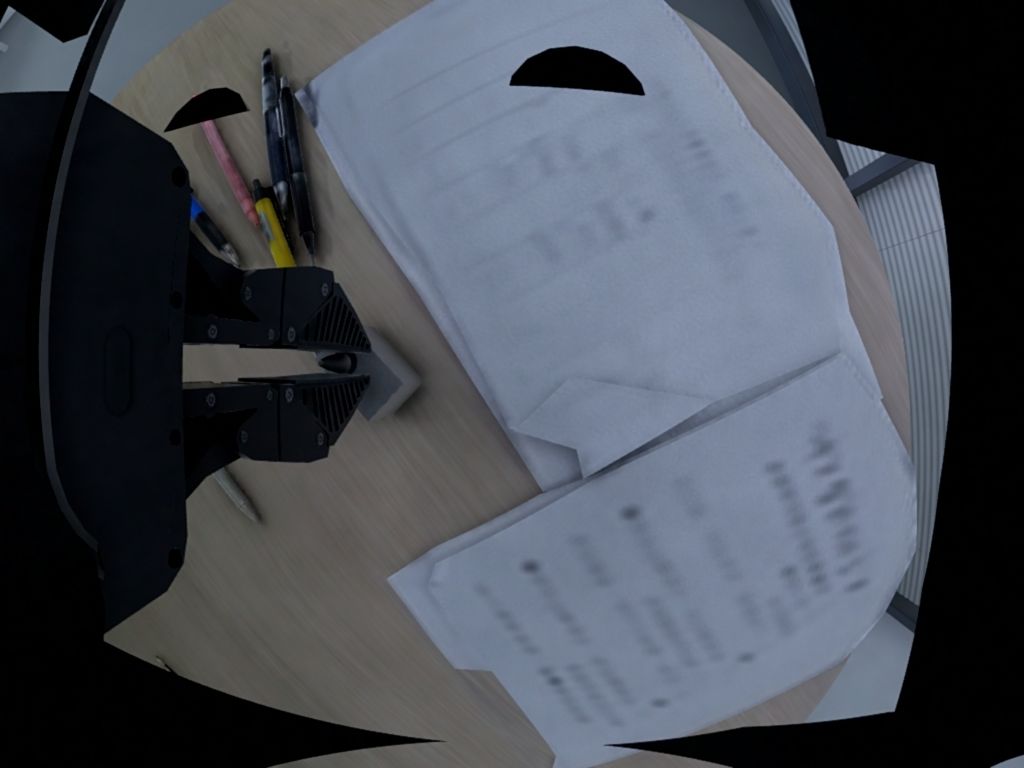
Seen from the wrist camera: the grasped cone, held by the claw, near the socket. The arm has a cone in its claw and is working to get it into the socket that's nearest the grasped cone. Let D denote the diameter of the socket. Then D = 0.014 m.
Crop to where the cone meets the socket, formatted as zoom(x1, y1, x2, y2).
zoom(300, 310, 400, 410)
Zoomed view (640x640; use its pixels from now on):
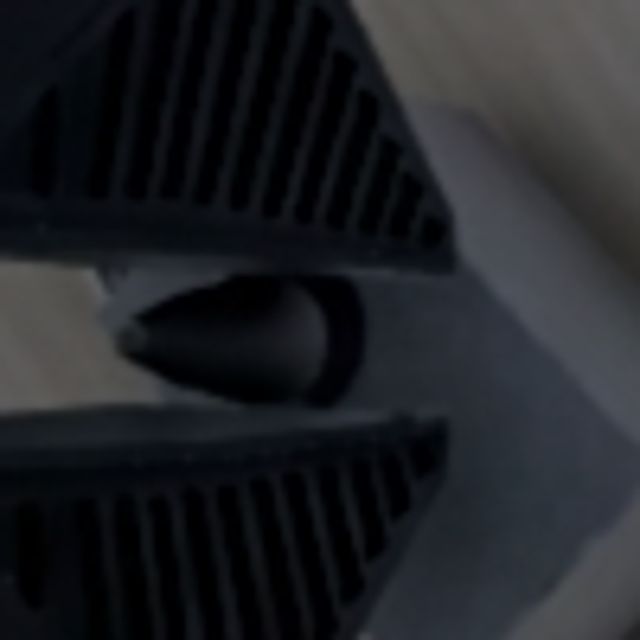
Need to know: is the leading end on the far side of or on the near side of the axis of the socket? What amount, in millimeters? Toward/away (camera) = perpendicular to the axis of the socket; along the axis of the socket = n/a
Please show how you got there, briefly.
Leading end at (270, 341), socket at (286, 333)
Gap along the axis ≈ 15.9 mm
Pushed straight in, it lands at (359, 341)
Its miss has a component of 73.4 px to the near side
Scale that way ≈ 11.51 px/mm
Offset = 73.4 / 11.51 = 6.4 mm
Answer: Near side, 6.4 mm
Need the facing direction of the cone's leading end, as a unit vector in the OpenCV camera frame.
[0.14, -0.03, 0.99]
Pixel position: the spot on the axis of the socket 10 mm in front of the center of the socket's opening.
(229, 332)
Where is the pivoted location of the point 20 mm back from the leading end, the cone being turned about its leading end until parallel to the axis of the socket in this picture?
(139, 339)
